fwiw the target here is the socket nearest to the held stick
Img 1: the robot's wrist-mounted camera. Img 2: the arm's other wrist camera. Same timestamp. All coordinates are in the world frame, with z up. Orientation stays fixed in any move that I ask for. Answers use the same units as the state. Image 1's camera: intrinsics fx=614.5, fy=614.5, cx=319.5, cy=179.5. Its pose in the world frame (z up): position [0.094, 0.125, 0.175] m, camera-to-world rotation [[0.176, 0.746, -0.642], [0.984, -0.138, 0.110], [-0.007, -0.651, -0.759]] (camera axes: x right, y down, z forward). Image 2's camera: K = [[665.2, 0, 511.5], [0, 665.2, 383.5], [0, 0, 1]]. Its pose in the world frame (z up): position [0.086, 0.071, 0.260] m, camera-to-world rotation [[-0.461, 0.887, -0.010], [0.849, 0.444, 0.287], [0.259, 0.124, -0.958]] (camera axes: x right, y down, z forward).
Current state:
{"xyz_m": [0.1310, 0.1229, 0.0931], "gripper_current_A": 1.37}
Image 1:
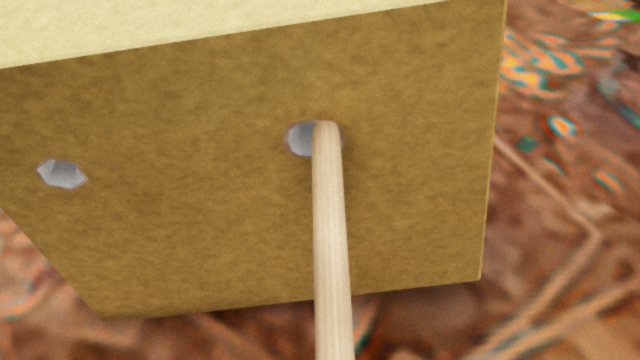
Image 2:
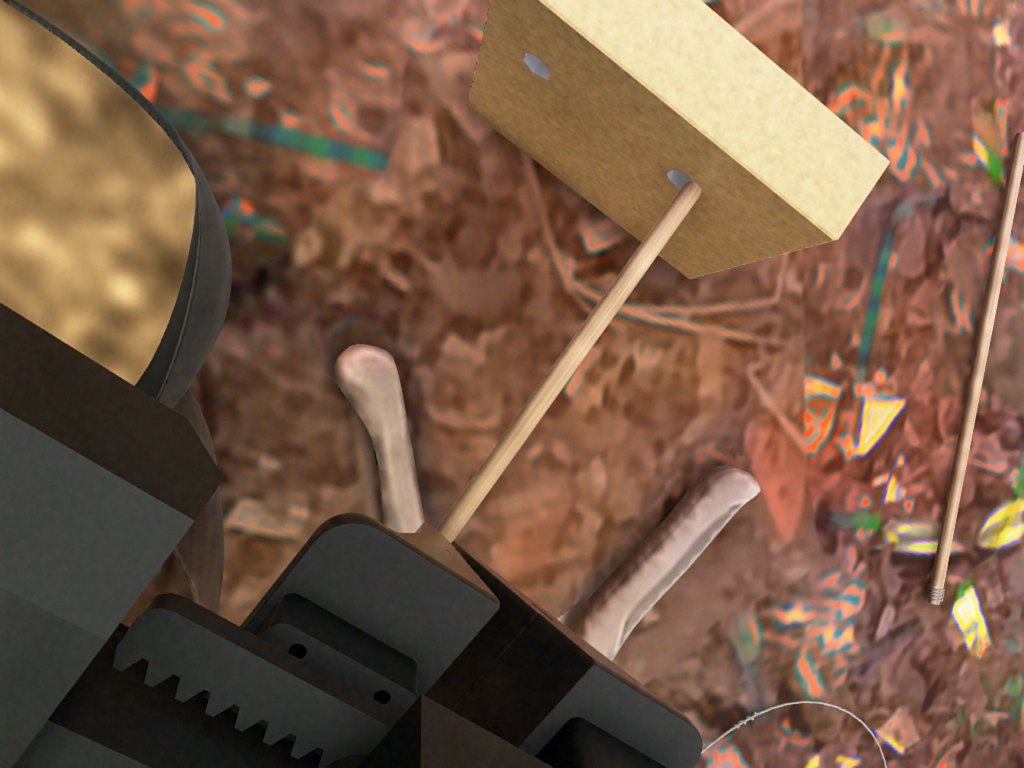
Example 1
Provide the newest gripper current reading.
1.37 A
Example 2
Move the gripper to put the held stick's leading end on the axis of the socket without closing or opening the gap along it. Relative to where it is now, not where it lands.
[-0.0003, -0.0021, -0.0031]
